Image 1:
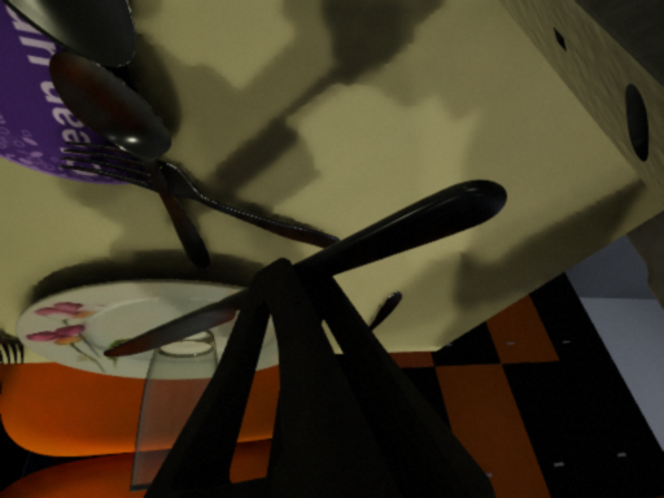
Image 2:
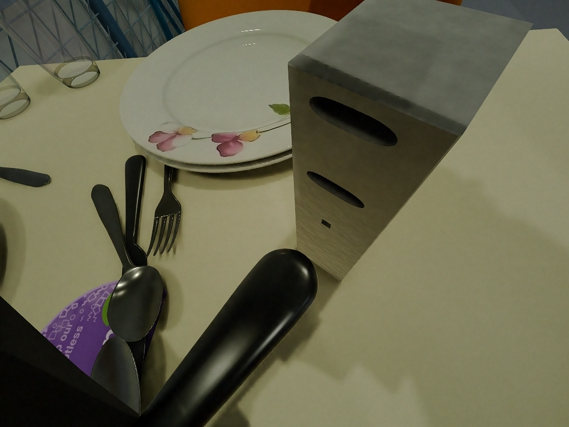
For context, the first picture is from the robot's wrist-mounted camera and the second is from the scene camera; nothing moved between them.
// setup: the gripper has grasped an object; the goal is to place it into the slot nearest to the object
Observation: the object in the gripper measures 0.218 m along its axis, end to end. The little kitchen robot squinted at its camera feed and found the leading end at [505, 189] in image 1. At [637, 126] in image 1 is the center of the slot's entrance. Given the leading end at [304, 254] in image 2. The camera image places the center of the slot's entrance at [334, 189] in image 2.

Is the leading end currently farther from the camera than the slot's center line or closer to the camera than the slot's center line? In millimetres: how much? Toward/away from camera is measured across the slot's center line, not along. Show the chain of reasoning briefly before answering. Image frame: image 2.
Image 2: leading end at [304, 254], slot at [334, 189]
Image 1: leading end at [505, 189], slot at [637, 126]
Let g be the gap along the axis, d the offset away from image 2's camera, and s the offset to the right in image 2
s ≈ 6.1 mm
In image 2 it looks 22.0 mm out along the axis: 0.86 g + 0.51 d - 0.02 s = 22.0
In image 1 it looks -0.9 mm across the axis (down is positive): -0.95 d + 0.3 s = -0.9
Solving: g = 24.0 mm, d = 2.9 mm
So: Farther, 2.9 mm
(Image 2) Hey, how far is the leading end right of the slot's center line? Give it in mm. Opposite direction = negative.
6.1
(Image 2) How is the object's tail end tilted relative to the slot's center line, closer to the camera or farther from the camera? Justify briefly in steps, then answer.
If it were straight, the object would be seen about 76° from end-on
It's seen about 81° from end-on
Its tail end leans 81 - 76 = 5° farther from the camera, so its leading end points closer to the camera
So: Farther
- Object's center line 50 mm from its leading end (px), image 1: [340, 260]
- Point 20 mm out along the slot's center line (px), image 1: [524, 184]
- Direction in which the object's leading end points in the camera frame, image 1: [0.76, -0.35, -0.54]
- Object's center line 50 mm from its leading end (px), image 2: [192, 398]
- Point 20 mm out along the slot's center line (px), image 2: [299, 231]
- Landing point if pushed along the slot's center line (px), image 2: [345, 203]
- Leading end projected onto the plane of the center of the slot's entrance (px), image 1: [625, 127]
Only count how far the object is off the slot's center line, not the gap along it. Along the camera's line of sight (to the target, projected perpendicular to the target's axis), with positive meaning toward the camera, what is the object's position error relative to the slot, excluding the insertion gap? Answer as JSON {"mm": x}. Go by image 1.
{"mm": -6.7}
